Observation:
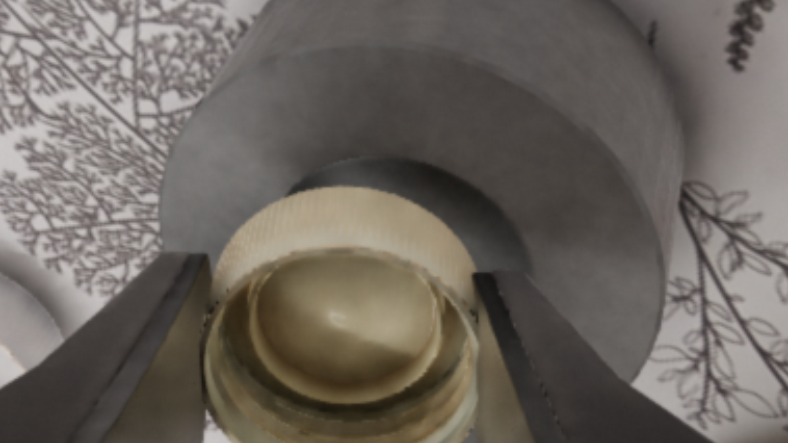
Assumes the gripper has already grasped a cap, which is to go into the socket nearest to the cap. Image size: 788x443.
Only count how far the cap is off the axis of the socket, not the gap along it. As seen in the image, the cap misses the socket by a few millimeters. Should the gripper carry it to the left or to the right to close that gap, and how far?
To the right, 4.1 mm

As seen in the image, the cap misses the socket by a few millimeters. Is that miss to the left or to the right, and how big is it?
To the left, 4.1 mm

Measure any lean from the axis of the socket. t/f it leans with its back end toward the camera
true

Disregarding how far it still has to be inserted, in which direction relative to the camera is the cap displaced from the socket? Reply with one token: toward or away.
toward

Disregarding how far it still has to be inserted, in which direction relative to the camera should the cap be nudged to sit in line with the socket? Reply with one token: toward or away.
away

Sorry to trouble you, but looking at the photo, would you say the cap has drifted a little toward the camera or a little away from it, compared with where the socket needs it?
toward

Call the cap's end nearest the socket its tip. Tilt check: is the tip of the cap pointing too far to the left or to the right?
left

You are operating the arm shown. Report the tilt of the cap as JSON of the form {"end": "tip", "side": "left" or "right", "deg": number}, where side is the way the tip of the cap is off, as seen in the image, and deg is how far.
{"end": "tip", "side": "left", "deg": 10.8}

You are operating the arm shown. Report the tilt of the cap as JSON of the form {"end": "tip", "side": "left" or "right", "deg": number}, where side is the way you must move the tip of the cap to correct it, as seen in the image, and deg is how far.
{"end": "tip", "side": "right", "deg": 10.8}
